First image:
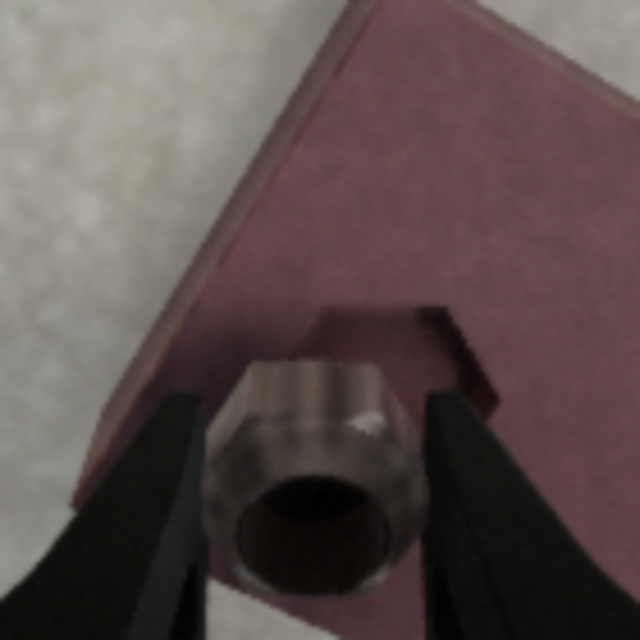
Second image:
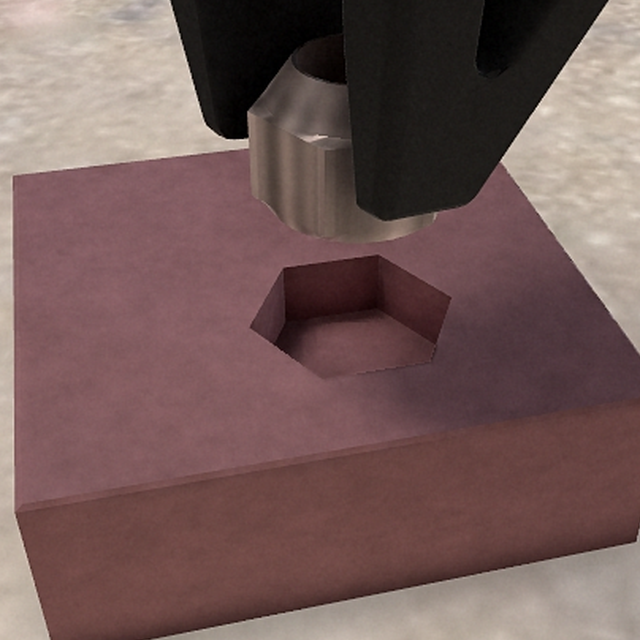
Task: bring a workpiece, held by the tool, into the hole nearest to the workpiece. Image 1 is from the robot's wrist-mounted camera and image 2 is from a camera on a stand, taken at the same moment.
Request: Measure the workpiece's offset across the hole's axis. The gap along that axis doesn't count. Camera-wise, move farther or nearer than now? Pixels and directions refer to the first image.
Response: Farther

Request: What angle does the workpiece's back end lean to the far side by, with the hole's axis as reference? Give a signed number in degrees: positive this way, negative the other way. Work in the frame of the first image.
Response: 1
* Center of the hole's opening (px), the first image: (383, 400)
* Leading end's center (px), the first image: (312, 445)
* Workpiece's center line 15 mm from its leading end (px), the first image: (313, 535)
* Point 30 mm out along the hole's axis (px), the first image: (398, 546)
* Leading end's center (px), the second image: (355, 196)
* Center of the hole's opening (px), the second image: (352, 312)
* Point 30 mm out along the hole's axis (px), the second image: (353, 96)
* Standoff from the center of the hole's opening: 0.0238 m
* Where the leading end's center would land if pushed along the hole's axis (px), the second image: (354, 367)
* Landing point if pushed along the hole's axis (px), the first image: (313, 341)

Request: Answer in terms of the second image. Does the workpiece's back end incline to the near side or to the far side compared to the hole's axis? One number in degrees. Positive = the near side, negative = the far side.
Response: -1
